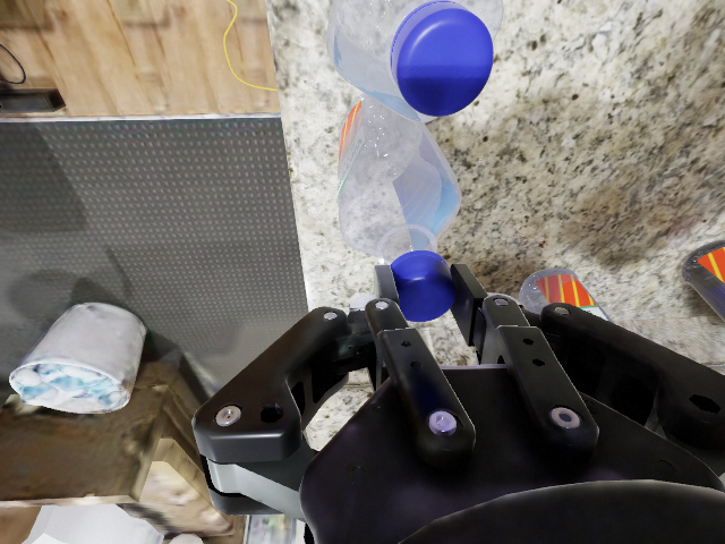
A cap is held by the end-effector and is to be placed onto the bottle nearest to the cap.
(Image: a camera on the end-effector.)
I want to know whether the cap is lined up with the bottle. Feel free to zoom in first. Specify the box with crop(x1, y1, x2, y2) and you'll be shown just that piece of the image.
crop(340, 220, 460, 340)
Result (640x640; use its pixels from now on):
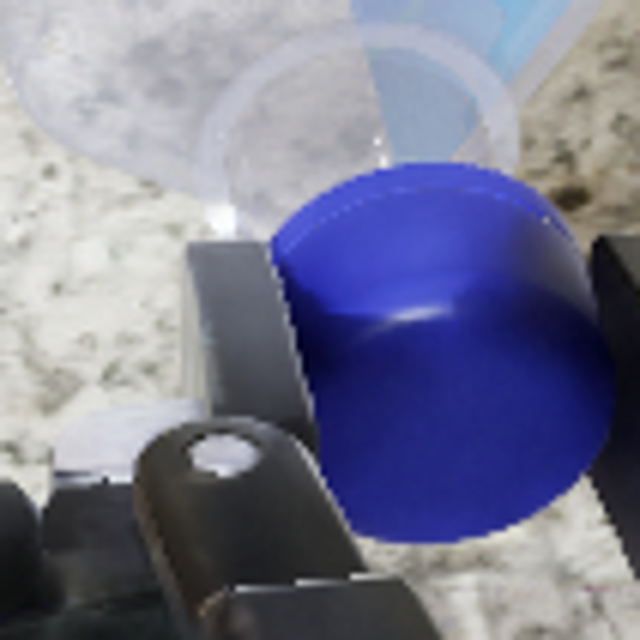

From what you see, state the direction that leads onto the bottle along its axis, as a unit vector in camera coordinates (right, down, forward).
[-0.07, -0.68, 0.73]

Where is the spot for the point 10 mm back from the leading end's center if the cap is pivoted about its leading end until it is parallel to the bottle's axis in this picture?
x=433, y=377

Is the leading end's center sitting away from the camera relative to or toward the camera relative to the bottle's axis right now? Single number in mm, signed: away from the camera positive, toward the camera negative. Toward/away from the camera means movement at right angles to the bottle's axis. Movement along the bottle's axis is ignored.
-0.1

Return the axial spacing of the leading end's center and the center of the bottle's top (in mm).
6.1

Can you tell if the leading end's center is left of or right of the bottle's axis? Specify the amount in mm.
2.1 mm right

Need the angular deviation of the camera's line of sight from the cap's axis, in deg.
40.8

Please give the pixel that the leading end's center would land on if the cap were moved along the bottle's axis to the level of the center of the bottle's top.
x=401, y=252

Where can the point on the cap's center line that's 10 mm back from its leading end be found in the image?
x=430, y=371

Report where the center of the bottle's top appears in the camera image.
x=380, y=258

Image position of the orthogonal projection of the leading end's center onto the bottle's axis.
x=391, y=303
